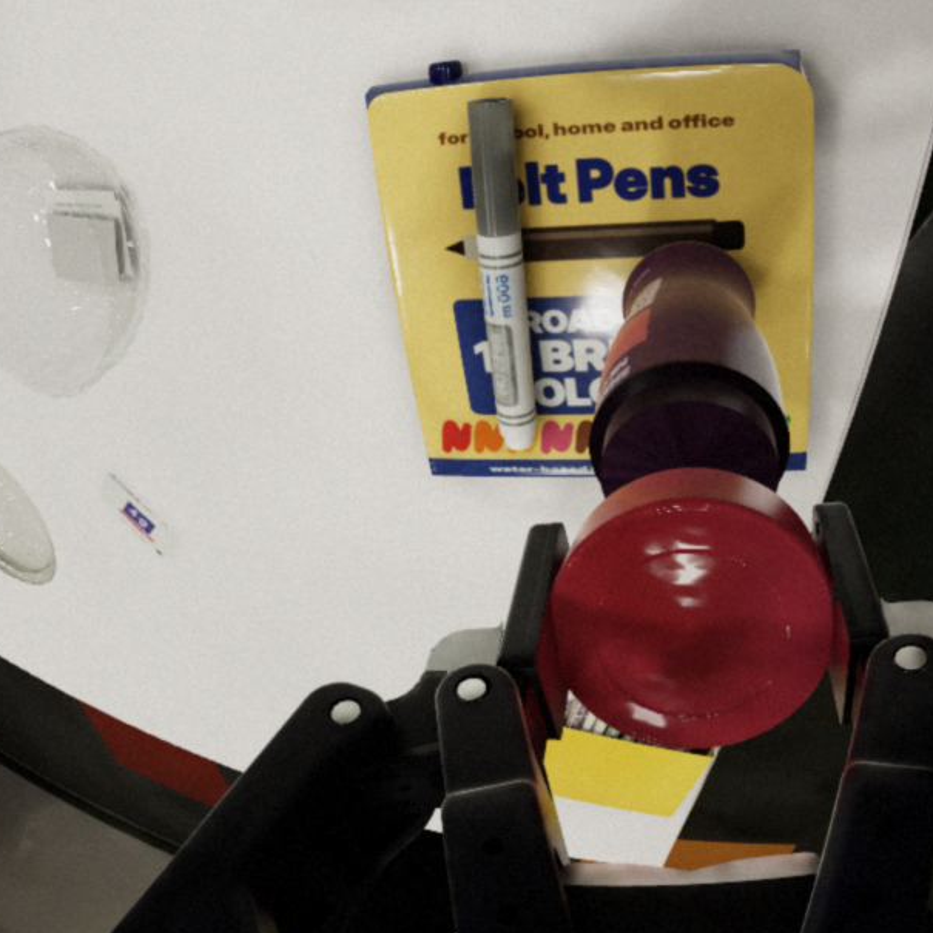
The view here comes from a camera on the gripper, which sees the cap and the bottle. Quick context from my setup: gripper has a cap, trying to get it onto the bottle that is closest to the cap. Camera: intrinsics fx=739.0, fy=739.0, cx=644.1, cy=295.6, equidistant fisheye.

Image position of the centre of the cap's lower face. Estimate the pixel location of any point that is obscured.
[693, 589]

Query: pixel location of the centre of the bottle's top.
[689, 478]

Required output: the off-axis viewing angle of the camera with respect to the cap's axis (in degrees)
24°

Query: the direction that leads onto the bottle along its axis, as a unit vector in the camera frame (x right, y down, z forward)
[0.05, -0.37, 0.93]

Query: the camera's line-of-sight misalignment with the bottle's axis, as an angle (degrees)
36°

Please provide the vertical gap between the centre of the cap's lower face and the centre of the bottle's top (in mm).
36.6 mm

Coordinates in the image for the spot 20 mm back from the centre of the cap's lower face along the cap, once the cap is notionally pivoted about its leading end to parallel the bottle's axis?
[693, 668]

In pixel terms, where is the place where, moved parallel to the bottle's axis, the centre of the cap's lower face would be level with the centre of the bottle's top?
[693, 479]

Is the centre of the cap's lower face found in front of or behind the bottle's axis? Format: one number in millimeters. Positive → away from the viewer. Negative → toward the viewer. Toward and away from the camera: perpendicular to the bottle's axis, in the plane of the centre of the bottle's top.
0.3

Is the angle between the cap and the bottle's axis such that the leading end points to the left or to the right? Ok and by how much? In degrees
Right, 1°

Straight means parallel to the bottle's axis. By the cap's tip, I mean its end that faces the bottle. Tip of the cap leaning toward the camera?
No

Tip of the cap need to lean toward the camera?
Yes

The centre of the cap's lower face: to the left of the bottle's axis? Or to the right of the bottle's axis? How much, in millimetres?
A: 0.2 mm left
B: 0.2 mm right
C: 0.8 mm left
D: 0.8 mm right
D

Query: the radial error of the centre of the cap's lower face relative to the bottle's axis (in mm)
0.8 mm
